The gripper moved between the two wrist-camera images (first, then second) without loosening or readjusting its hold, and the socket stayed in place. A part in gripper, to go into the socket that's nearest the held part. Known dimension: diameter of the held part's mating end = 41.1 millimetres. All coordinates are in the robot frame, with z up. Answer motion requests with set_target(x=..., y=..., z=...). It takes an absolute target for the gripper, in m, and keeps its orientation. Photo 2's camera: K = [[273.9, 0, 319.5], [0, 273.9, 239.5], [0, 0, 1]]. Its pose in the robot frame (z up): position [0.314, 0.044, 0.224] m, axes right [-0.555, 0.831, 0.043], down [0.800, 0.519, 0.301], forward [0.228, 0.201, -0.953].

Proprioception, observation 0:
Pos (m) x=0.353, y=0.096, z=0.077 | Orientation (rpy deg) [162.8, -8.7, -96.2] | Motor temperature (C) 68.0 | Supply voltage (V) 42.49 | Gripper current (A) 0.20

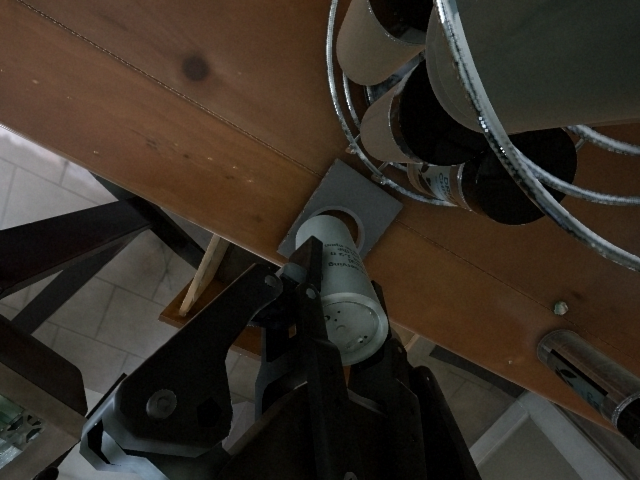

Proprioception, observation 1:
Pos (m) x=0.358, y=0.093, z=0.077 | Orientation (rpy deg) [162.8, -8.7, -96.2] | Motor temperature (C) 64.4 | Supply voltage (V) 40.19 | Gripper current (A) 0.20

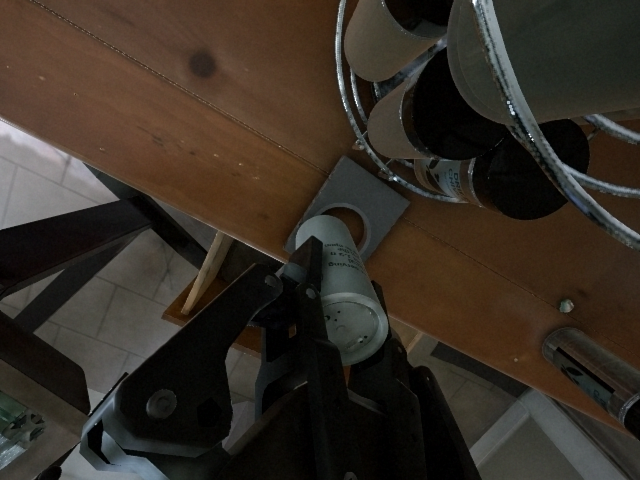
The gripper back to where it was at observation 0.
set_target(x=0.353, y=0.096, z=0.077)
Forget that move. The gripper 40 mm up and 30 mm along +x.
set_target(x=0.388, y=0.093, z=0.117)
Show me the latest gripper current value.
0.20 A
